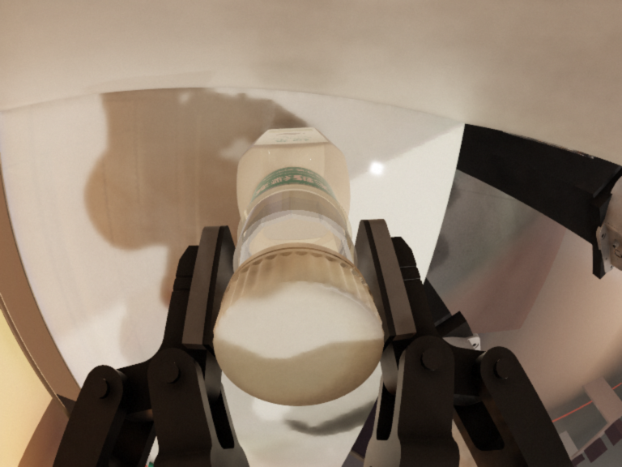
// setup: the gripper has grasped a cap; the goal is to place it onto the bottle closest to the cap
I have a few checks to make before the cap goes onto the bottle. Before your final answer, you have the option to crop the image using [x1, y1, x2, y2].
[190, 200, 440, 450]
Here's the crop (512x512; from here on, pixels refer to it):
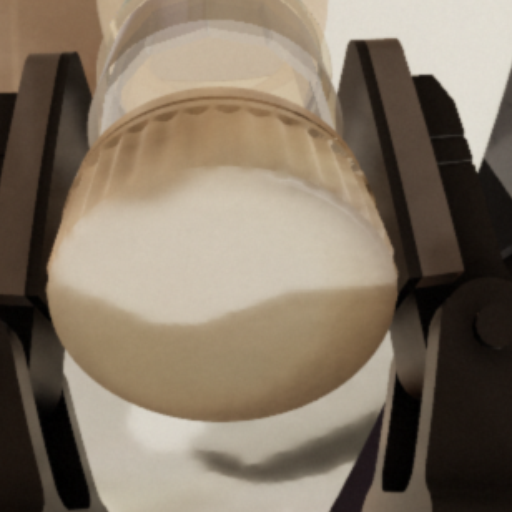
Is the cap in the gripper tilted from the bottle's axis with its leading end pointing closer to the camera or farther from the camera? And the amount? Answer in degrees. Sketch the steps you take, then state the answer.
If it were straight, the cap would be seen about 39° from end-on
It's seen about 34° from end-on
Its tail end leans 39 - 34 = 5° closer to the camera, so its leading end points farther from the camera
Final answer: farther, 5°
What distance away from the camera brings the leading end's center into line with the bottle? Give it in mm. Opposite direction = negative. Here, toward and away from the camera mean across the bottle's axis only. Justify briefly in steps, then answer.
Leading end at (220, 226), bottle at (216, 139)
Gap along the axis ≈ 13.4 mm
Pushed straight on, it lands at (218, 171)
Its miss has a component of 32.4 px farther from the camera
Scale that way ≈ 5.52 px/mm
Offset = 32.4 / 5.52 = 5.9 mm
Final answer: -5.9
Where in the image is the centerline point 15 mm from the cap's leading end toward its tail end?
(223, 297)
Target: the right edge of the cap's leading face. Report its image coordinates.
(369, 218)
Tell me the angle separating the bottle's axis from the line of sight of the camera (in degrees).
31°
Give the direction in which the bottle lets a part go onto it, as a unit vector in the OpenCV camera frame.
[-0.06, -0.41, 0.91]
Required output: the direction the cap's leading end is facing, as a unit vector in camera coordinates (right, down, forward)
[-0.06, -0.33, 0.94]
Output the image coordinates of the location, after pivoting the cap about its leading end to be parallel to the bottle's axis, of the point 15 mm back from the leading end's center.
(224, 305)
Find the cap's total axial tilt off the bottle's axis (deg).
5°
